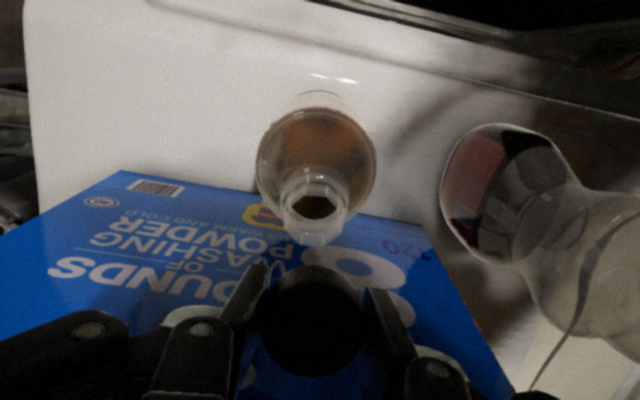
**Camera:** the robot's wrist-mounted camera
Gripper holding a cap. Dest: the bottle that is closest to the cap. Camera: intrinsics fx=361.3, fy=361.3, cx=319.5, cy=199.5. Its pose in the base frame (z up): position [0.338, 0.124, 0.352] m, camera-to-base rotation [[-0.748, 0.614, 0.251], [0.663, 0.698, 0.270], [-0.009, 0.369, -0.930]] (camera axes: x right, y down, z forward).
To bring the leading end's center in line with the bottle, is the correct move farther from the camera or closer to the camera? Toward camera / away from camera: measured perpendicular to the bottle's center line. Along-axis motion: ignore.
Closer
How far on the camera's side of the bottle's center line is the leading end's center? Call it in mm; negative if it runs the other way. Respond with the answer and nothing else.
-14
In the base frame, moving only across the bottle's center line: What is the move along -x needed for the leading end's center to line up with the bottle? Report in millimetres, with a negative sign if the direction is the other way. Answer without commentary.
9
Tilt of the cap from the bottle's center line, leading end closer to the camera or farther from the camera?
Farther
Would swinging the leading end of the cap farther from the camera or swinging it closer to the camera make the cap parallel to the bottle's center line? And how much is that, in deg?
Closer, 12 degrees
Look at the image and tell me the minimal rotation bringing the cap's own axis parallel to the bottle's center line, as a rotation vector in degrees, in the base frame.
[-8, 9, 0]
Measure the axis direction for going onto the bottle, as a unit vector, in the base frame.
[0.00, 0.00, -1.00]
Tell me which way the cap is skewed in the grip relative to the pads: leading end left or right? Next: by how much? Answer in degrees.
Left, 1 degree
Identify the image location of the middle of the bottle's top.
(313, 220)
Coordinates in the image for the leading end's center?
(313, 310)
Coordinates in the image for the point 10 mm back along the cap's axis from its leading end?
(313, 327)
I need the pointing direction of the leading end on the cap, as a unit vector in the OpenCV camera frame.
[-0.01, -0.17, 0.99]
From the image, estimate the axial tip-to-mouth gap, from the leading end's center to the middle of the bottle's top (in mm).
36 mm
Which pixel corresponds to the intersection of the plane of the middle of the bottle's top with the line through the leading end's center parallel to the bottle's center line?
(315, 252)
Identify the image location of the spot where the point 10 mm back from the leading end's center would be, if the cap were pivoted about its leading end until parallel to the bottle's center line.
(312, 333)
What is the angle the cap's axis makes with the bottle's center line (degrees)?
12 degrees
